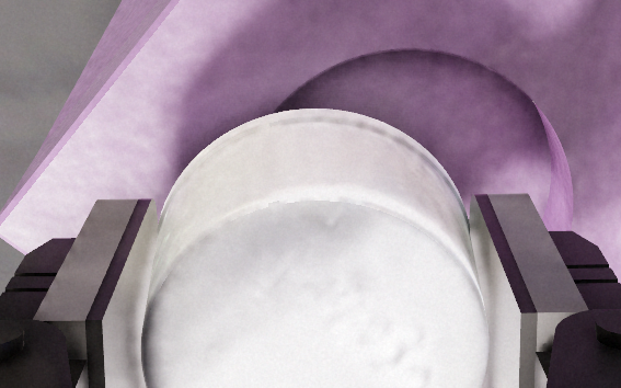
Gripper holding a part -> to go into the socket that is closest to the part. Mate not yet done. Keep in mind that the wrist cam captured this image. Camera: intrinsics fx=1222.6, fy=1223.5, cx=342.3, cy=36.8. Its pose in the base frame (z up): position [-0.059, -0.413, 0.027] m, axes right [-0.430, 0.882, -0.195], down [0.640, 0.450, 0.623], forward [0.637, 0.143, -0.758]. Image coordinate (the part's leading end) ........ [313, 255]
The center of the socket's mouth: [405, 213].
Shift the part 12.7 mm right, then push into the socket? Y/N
No. Swing the part's tail end 5° closer to the camera, pivoting on its leading end. Then make that move, and slide it straight in.
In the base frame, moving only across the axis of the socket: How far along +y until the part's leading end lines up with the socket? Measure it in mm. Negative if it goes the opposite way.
9.5
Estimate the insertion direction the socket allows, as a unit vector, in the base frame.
[0.50, 0.00, -0.87]
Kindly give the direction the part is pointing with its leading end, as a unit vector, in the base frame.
[0.42, -0.04, -0.91]
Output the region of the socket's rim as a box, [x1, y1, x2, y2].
[236, 49, 573, 368]
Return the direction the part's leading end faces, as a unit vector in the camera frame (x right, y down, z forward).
[-0.04, -0.31, 0.95]
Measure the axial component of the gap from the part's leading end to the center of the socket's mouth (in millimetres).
6.3
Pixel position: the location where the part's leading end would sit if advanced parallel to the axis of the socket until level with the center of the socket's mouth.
[312, 236]
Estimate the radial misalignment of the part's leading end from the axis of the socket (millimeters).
12.7
